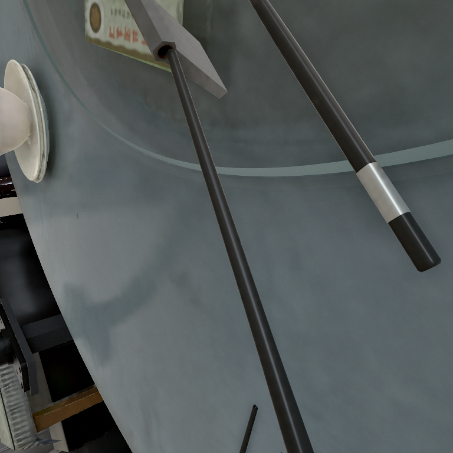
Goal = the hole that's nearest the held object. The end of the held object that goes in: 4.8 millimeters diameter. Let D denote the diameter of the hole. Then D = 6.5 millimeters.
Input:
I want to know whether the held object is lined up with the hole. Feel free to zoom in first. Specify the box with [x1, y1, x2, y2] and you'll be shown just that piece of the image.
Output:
[130, 20, 230, 120]
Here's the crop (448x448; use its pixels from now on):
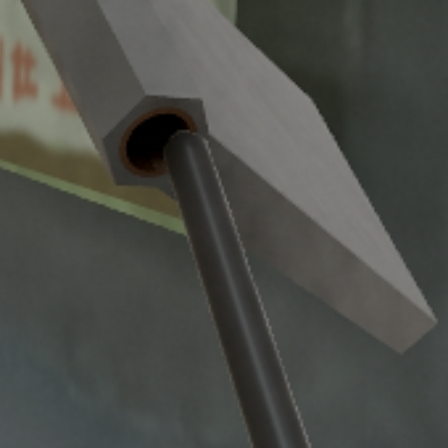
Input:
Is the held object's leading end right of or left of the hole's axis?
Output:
right
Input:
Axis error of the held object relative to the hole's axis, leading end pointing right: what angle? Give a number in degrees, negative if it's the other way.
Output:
8
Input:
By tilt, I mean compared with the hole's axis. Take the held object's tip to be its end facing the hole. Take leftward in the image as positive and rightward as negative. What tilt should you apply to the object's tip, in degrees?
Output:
8°
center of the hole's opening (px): [158, 142]
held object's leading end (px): [182, 143]
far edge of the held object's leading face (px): [190, 158]
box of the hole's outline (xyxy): [126, 113, 190, 171]
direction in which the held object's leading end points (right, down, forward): [-0.29, -0.91, 0.30]
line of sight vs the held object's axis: 46°
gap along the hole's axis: 1.1 mm
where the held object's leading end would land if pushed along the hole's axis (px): [178, 135]
